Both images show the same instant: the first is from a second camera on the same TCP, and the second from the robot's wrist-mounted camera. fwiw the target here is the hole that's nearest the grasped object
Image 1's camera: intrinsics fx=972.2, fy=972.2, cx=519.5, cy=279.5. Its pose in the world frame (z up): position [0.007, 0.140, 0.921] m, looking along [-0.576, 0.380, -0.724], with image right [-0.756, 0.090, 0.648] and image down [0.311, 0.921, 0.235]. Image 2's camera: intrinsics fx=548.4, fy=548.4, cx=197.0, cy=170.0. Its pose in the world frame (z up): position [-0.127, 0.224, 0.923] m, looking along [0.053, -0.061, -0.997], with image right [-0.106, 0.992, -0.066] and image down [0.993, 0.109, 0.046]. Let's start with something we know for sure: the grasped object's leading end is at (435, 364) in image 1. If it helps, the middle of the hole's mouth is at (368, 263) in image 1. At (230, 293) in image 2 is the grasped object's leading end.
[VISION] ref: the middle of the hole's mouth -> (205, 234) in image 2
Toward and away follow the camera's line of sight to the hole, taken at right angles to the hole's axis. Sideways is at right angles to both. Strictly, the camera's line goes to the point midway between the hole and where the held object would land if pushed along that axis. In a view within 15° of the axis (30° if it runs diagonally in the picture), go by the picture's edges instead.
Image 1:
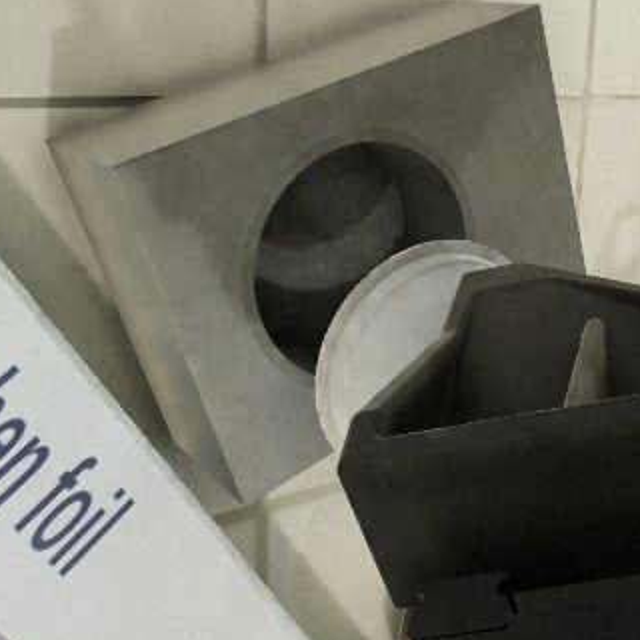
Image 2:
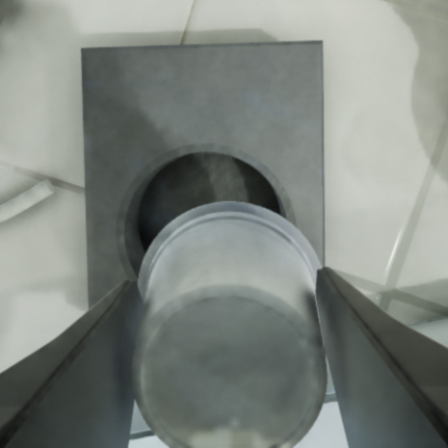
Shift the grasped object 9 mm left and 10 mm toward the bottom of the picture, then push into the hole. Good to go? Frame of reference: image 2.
No. That move goes the wrong way. Swing the grasped object's back end 6° toward the top of the picture, pivoting on its leading end. Shift the grasped object 9 mm left and 10 mm toward the top of the picture. Then slide it straight in.
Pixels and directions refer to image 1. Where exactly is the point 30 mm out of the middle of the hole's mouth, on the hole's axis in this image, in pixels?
(445, 295)
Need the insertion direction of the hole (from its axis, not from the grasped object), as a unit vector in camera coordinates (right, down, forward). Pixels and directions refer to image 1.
[-0.65, -0.24, 0.72]
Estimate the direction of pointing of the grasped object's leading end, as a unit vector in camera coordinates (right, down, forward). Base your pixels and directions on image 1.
[-0.57, -0.27, 0.78]
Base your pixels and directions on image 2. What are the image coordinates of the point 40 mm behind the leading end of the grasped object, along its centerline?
(227, 364)
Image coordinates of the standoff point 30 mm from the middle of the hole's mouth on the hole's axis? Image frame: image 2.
(200, 250)
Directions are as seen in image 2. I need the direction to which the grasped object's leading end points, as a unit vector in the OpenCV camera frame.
[0.07, -0.14, 0.99]
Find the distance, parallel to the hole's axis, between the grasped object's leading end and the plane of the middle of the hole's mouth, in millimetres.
37 mm
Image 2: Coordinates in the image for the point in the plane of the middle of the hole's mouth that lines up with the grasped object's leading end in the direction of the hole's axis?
(231, 264)
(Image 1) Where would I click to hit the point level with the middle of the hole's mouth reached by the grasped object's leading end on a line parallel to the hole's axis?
(340, 315)
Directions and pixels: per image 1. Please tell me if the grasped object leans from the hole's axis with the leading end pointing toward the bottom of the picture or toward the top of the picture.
Up
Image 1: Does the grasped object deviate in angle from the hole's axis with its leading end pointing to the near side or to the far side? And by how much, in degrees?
Far side, 4°
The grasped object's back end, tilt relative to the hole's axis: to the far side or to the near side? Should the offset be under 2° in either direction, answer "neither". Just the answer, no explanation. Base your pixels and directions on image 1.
Near side
